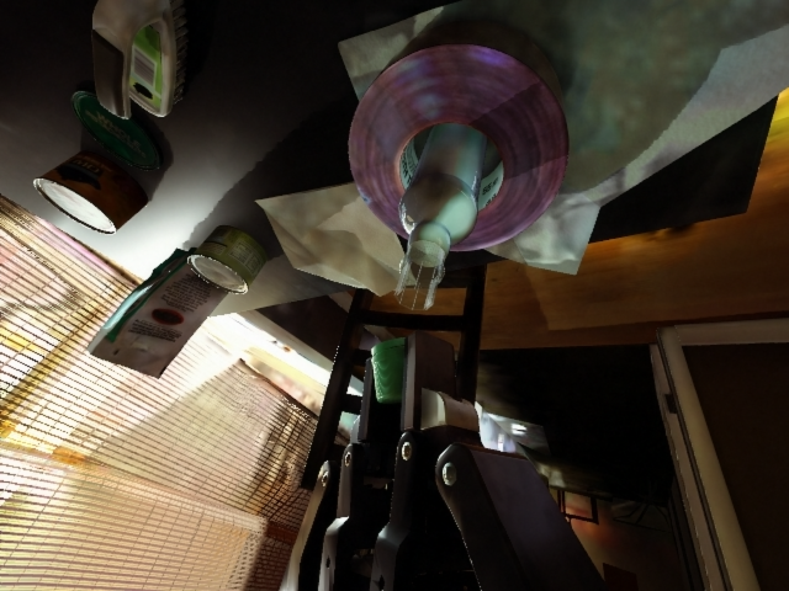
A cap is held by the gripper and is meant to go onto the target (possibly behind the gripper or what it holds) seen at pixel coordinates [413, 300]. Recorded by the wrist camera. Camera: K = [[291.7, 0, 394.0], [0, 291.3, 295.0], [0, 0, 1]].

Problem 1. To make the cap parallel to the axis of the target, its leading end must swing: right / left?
Right

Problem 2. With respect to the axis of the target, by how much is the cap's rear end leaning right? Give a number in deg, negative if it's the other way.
24

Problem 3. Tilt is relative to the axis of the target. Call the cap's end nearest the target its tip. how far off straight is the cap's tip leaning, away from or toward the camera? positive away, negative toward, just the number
-6°

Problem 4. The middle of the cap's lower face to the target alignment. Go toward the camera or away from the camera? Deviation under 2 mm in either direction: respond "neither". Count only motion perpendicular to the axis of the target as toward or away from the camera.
Away

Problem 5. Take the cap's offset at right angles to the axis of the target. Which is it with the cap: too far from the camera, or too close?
Too close to the camera, 3.8 mm.
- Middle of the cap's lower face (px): [398, 346]
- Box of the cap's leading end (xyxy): [371, 336, 425, 354]
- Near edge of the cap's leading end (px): [402, 337]
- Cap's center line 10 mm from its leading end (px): [402, 368]
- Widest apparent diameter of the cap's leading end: 55 px
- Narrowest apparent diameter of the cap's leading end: 16 px
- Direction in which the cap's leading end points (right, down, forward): [-0.14, -0.88, 0.45]
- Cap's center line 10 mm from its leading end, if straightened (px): [393, 367]
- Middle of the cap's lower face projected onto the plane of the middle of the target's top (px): [413, 295]
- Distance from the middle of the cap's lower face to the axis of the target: 3.9 mm
